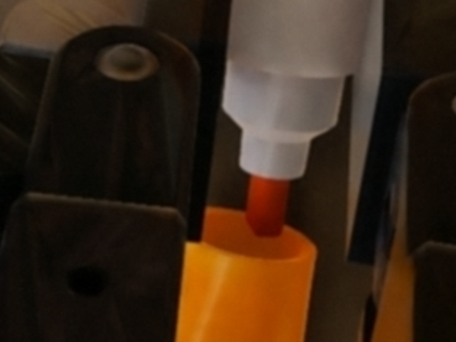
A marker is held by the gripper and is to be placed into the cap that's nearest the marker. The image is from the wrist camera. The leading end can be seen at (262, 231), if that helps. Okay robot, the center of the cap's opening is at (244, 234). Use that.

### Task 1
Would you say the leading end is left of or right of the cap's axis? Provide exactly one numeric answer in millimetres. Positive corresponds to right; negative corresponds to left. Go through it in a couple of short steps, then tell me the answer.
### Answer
Leading end at (262, 231), cap at (244, 234)
Gap along the axis ≈ 0.6 mm
Pushed straight in, it lands at (261, 236)
Its miss has a component of 17.0 px right
Scale that way ≈ 9.49 px/mm
Offset = 17.0 / 9.49 = 1.8 mm
Answer: +1.8
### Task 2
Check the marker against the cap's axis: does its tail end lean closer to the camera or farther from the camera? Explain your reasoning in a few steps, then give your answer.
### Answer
If it were straight, the marker would be seen about 73° from end-on
It's seen about 70° from end-on
Its tail end leans 73 - 70 = 3° closer to the camera, so its leading end points farther from the camera
Answer: Closer
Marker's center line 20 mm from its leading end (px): (289, 49)
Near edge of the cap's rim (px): (239, 252)
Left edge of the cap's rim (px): (185, 219)
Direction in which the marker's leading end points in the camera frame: [-0.14, 0.97, 0.19]
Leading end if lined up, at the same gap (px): (245, 228)
